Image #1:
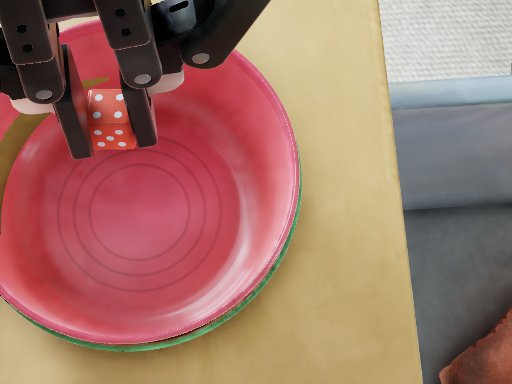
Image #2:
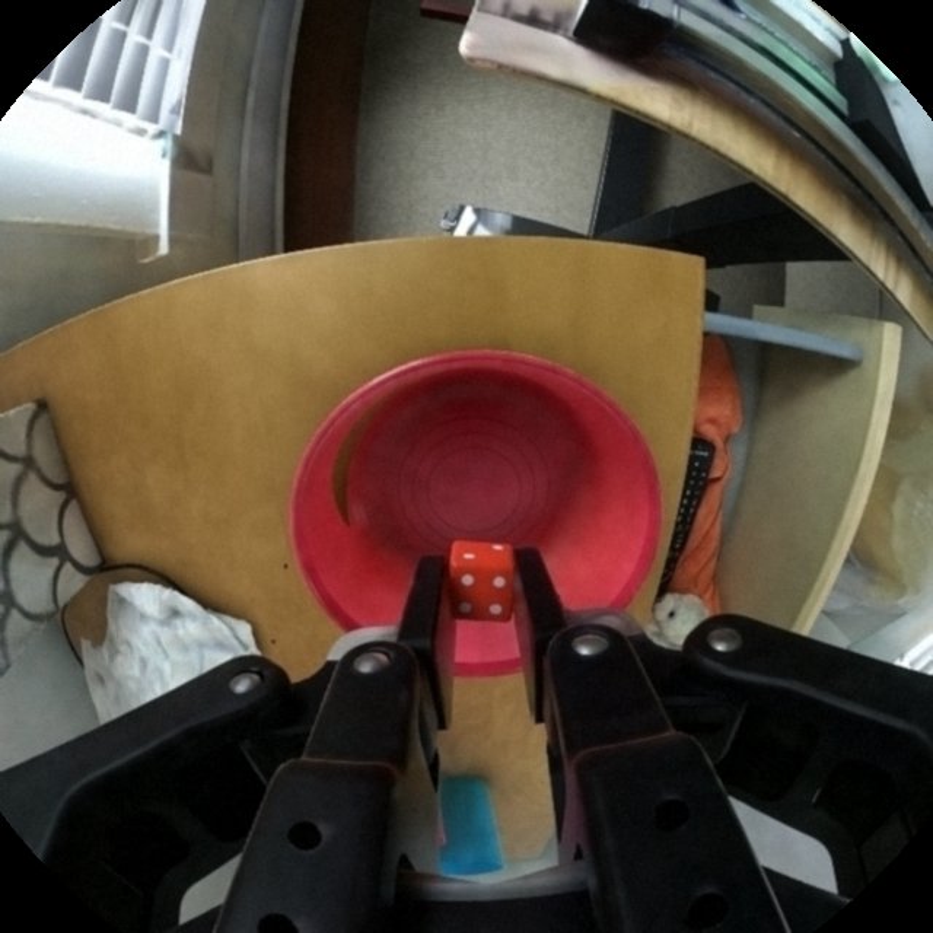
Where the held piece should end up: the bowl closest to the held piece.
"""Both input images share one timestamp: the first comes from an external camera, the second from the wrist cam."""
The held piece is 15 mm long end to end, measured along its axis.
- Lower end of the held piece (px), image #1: (115, 132)
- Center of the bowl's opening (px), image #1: (126, 172)
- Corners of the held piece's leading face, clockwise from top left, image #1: (95, 114), (139, 113), (136, 150), (91, 151)
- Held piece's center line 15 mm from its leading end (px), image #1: (108, 106)
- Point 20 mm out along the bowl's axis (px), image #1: (120, 152)
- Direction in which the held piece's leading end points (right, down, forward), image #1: [0.07, 0.53, 0.85]
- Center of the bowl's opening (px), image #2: (481, 554)
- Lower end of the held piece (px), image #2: (480, 568)
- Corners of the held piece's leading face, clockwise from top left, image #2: (453, 538), (512, 542), (506, 595), (449, 592)
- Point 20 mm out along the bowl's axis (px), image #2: (486, 596)
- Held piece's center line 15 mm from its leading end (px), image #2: (482, 594)
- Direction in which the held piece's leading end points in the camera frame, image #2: [0.01, -0.15, 0.99]
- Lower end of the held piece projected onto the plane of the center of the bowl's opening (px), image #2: (476, 532)
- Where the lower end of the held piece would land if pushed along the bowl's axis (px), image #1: (121, 150)
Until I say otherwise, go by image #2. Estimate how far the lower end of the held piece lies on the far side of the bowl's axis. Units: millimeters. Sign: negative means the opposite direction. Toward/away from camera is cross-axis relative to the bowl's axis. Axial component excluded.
-8.3
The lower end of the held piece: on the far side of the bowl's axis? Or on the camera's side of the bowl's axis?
Camera's side
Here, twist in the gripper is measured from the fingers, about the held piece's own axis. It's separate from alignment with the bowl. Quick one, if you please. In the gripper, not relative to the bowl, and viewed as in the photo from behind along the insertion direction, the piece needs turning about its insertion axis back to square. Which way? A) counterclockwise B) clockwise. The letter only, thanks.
A
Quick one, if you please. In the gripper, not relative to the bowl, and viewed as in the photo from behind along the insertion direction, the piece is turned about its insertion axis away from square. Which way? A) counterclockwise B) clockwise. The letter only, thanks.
B
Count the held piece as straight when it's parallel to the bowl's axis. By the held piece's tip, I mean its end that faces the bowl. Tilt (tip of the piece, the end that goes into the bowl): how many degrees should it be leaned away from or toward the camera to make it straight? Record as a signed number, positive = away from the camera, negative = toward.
-13°
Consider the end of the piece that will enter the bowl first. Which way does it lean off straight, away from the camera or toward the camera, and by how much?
Away from the camera, 13°
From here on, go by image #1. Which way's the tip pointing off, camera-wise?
Toward the camera.
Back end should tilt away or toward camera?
toward
